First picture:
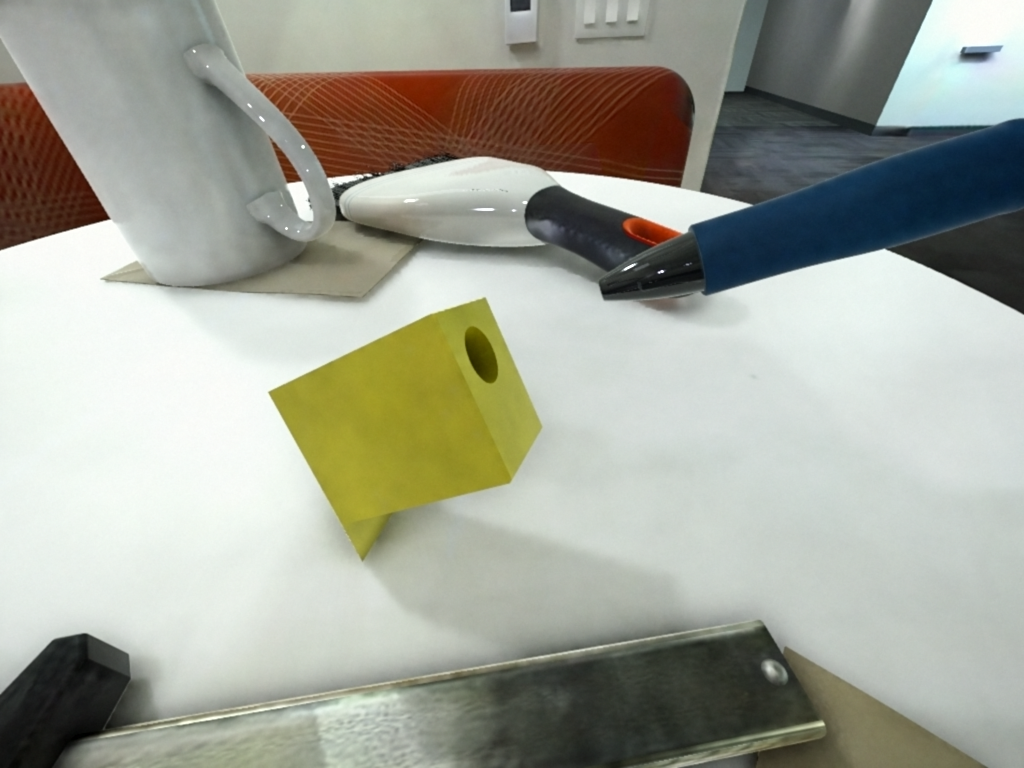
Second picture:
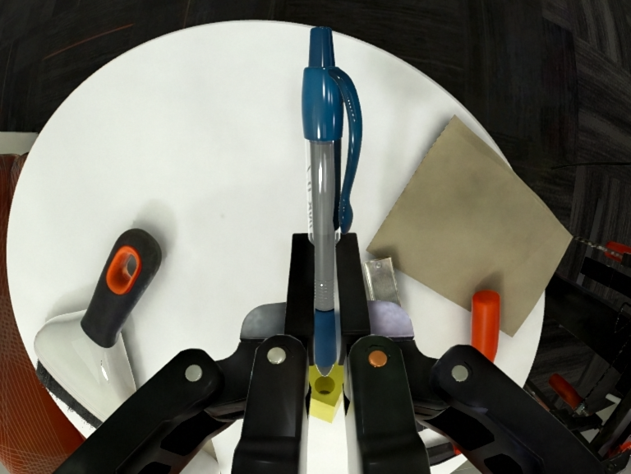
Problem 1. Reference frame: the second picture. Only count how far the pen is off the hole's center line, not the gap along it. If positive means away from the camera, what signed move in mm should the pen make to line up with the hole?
+2.8 mm

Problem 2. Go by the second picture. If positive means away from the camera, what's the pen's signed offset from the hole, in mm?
-2.8 mm

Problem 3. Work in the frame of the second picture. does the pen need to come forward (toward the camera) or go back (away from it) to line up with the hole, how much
back, 2.8 mm

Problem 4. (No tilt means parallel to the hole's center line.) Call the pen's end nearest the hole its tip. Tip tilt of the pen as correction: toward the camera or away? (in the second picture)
As correction, the tip should be tilted 7° away from the camera.

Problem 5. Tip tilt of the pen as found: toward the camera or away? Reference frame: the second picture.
As found, the tip is tilted 7° toward the camera.
